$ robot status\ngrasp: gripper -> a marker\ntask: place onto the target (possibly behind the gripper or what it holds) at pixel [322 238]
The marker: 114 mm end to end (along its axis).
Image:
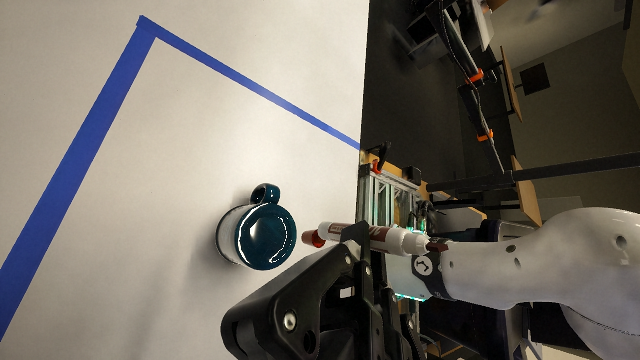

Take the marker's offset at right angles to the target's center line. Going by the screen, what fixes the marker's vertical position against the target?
Bring it lower
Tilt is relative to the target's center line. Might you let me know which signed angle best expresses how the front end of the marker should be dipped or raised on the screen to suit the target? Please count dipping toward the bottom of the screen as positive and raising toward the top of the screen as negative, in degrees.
+4°
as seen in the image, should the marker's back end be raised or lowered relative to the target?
it should be raised.
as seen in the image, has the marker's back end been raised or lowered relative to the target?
it's been lowered.
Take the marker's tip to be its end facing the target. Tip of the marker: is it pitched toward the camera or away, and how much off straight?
Away, 5°
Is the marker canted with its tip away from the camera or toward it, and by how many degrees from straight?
Tip away from the camera, 5°
